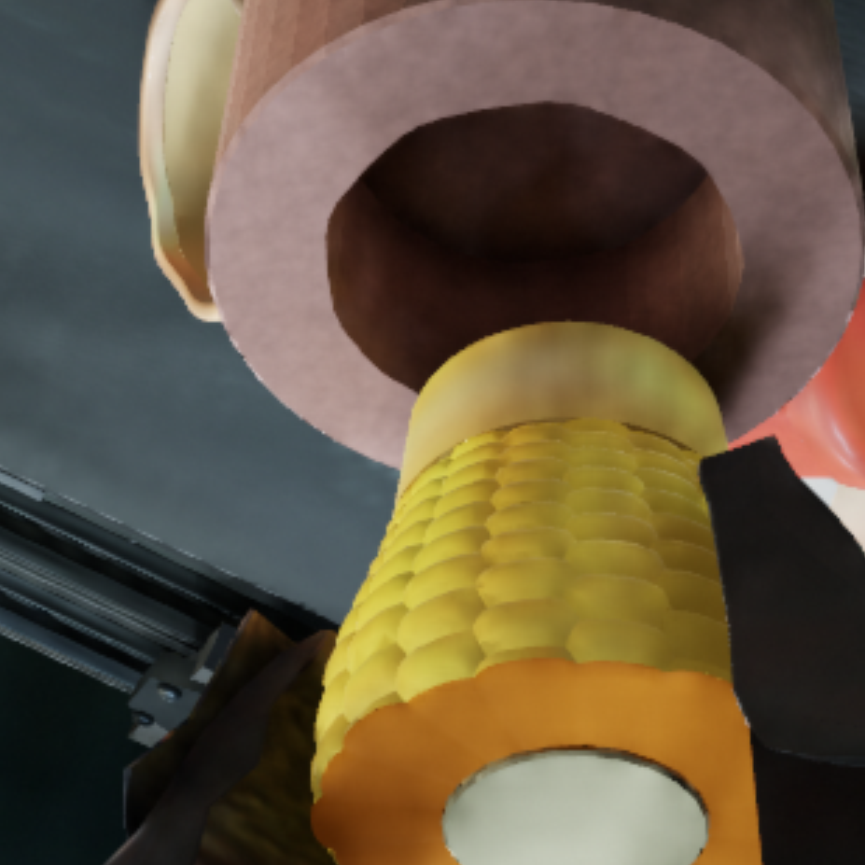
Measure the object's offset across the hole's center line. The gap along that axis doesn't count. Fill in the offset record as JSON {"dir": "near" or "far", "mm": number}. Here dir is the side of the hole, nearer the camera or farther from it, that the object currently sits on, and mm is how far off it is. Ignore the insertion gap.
{"dir": "far", "mm": 16.6}
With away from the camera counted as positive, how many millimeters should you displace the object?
-16.6 mm
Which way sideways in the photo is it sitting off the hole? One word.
right
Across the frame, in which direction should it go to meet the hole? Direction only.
left
